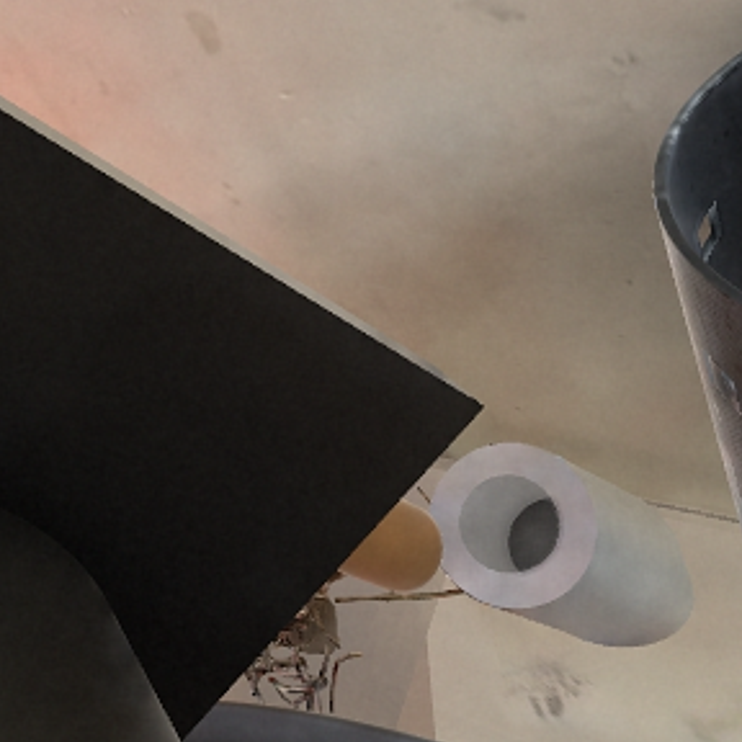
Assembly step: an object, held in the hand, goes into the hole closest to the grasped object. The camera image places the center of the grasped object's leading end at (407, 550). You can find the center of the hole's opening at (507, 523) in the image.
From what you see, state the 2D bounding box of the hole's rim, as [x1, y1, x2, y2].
[459, 475, 559, 572]

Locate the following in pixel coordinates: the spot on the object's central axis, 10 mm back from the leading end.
(383, 539)

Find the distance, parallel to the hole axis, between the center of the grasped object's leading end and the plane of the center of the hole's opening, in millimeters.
33.5 mm

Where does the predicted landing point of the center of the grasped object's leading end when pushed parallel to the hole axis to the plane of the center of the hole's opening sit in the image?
(477, 575)

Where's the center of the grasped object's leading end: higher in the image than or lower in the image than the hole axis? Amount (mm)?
16.0 mm lower

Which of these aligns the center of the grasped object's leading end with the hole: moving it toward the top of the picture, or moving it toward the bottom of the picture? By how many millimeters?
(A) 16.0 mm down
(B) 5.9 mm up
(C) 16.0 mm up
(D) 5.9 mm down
C

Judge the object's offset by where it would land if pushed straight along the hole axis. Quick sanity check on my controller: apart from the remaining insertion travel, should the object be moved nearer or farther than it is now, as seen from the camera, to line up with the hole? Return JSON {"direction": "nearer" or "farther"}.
{"direction": "nearer"}

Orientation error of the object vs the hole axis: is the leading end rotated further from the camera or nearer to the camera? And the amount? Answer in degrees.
2 degrees nearer
